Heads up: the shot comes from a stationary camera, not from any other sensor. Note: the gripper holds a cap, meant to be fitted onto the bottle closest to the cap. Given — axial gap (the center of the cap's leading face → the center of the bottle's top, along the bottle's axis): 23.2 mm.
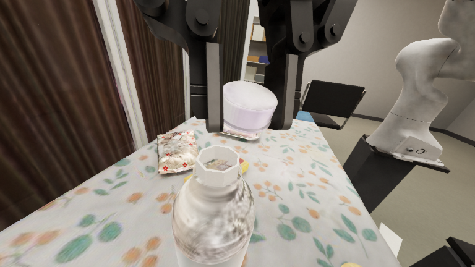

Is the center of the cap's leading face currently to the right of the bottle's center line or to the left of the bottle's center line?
right
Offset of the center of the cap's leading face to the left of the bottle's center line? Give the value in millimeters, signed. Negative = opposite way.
-11.9
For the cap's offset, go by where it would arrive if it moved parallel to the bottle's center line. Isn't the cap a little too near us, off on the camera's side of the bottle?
No
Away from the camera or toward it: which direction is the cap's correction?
Toward the camera.
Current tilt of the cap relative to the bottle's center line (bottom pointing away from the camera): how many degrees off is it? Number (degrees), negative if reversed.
15
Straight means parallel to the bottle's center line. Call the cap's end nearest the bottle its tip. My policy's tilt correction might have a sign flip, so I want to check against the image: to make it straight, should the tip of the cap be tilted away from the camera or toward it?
The tip should be tilted toward the camera.
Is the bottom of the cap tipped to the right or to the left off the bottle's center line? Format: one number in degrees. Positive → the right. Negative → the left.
-4
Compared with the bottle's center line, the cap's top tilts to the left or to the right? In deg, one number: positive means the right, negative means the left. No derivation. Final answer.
4
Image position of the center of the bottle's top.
(218, 156)
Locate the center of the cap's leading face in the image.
(244, 114)
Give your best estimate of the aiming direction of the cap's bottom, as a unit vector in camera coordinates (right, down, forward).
[-0.18, 0.71, 0.68]
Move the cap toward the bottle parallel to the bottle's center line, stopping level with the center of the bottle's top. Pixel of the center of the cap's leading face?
(239, 147)
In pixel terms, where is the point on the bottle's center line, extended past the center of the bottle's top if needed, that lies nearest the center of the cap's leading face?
(221, 120)
